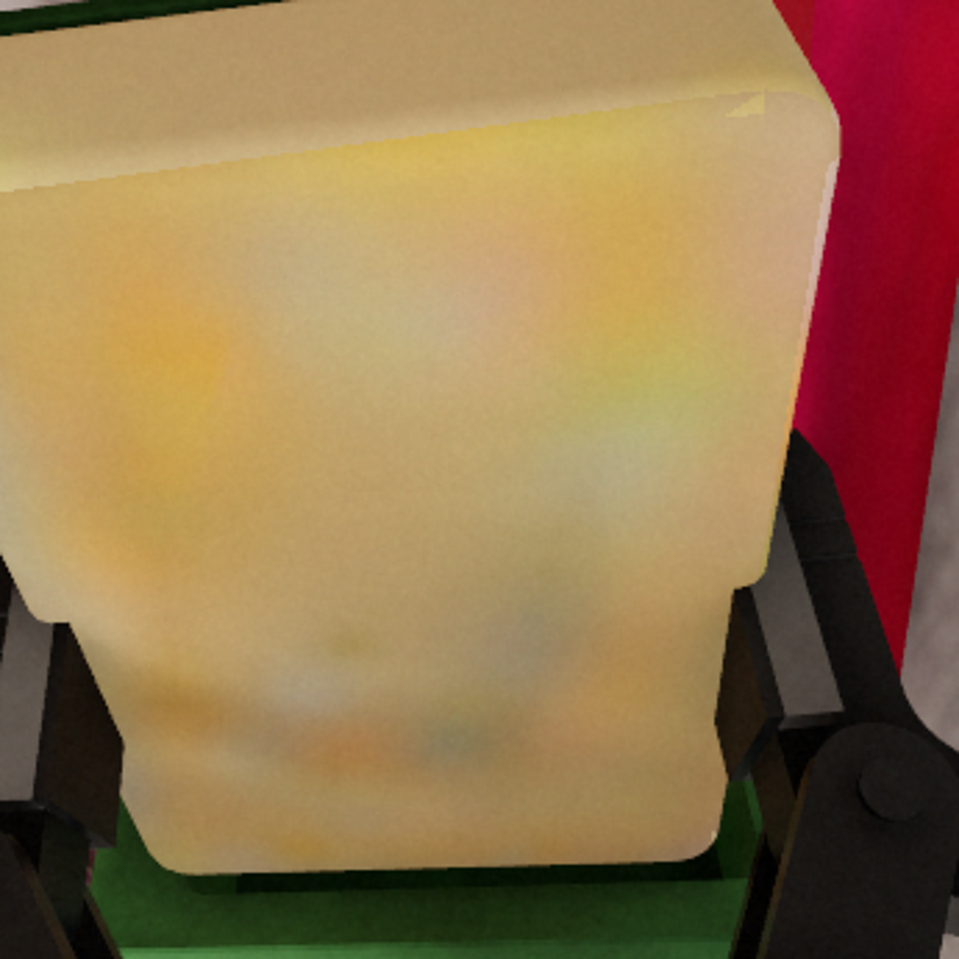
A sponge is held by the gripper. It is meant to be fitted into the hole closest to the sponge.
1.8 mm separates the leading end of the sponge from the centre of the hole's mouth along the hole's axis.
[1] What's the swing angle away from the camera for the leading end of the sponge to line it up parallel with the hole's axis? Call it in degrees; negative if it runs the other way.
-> -1
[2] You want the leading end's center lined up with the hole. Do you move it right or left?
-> Right
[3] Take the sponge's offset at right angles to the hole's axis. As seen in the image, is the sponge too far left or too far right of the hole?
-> Too far left
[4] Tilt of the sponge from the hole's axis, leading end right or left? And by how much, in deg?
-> 0°
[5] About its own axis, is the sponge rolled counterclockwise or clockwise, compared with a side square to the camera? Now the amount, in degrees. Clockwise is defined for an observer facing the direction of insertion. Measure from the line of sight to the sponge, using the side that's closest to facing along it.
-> 6° clockwise
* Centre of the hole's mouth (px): (458, 772)
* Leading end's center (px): (424, 768)
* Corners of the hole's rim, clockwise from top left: (208, 686), (711, 659), (767, 878), (181, 895)
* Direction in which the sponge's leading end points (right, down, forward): [0.14, 0.73, 0.67]
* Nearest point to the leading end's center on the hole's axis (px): (457, 765)
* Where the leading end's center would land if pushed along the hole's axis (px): (425, 775)
